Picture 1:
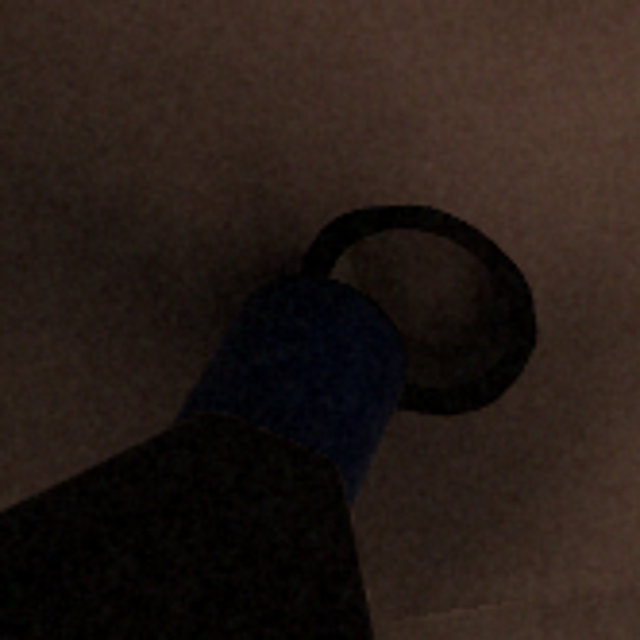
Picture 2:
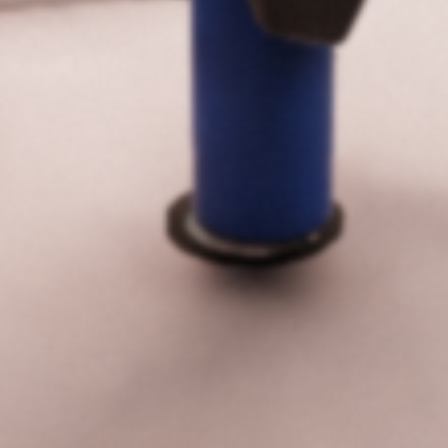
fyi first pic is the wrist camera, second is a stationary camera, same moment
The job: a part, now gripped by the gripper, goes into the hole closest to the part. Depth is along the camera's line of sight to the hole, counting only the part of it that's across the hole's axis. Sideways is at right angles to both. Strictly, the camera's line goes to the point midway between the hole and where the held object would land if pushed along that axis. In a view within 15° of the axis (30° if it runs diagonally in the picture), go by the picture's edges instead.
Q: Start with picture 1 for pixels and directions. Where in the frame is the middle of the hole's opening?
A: [416, 313]

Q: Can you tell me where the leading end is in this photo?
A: [321, 350]

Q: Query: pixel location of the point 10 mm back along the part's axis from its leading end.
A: [287, 414]

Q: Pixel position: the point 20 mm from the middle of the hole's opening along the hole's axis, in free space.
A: [353, 445]

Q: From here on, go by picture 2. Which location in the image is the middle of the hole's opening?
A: [254, 218]

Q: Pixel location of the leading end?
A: [262, 214]

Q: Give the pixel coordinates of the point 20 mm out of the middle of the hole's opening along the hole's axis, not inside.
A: [255, 68]

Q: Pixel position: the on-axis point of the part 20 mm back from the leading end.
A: [262, 55]

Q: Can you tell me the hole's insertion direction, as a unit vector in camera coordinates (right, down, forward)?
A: [-0.01, 0.95, 0.31]

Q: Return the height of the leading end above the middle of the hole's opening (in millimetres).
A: 4.9 mm

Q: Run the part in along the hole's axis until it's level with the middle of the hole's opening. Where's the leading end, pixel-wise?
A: [262, 251]

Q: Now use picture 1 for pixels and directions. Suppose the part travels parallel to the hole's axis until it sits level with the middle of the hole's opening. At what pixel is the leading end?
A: [336, 321]

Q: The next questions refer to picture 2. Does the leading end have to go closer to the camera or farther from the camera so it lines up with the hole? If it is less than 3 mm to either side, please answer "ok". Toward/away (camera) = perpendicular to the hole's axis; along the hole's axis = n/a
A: farther

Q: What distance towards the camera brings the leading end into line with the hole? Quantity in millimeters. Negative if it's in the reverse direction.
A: -7.7

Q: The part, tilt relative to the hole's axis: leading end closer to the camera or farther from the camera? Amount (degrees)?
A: closer, 1°

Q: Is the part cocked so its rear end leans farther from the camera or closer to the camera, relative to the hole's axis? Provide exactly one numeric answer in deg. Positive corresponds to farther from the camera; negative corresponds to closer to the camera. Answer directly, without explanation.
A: 1

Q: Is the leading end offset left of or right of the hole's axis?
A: right

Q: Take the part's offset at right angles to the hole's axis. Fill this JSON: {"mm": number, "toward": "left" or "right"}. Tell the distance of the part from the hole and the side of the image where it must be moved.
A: {"mm": 0.9, "toward": "left"}

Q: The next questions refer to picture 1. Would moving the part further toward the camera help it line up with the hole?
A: Yes

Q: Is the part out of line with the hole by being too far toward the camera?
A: No
